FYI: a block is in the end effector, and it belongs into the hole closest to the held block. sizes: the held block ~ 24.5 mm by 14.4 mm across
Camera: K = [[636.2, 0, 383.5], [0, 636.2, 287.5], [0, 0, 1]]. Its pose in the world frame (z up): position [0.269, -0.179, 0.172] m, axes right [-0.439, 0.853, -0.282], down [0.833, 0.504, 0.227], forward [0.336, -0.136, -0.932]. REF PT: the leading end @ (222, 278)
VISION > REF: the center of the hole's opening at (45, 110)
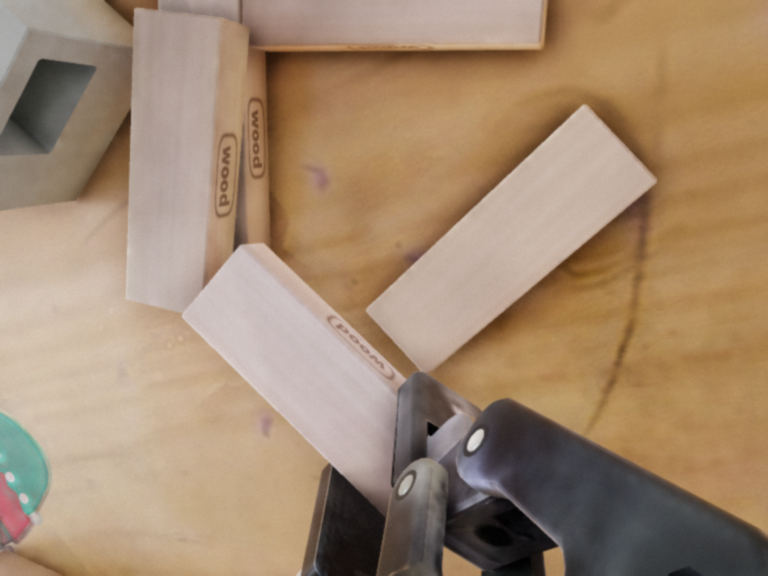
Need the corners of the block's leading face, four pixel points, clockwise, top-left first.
(240, 243), (263, 241), (207, 308), (179, 316)
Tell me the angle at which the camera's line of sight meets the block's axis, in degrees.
74
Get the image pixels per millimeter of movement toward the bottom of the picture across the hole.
3.9
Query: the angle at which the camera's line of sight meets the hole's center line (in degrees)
57
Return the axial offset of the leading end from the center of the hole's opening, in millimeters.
64
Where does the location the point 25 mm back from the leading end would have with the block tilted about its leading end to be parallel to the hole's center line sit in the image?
(294, 344)
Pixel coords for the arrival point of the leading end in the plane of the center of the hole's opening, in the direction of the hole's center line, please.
(44, 111)
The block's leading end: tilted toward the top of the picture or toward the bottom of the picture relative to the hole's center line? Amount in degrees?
1° up
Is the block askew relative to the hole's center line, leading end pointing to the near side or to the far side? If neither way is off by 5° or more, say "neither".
neither
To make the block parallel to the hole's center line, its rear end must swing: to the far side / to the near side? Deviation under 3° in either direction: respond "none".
none
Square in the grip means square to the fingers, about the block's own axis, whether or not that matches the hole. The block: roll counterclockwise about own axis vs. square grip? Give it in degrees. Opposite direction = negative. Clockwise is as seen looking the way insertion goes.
-9
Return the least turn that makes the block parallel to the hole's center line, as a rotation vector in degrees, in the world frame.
[-1, 0, 0]
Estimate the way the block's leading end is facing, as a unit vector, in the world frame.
[-0.22, -0.97, -0.03]
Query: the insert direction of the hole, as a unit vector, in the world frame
[-0.22, -0.98, 0.00]
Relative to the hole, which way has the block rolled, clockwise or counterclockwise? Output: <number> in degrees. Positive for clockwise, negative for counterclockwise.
9
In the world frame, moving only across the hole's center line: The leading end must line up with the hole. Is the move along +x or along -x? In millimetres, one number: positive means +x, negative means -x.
-1
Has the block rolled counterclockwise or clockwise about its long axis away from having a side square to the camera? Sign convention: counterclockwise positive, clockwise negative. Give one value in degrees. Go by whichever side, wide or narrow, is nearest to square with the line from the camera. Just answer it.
21
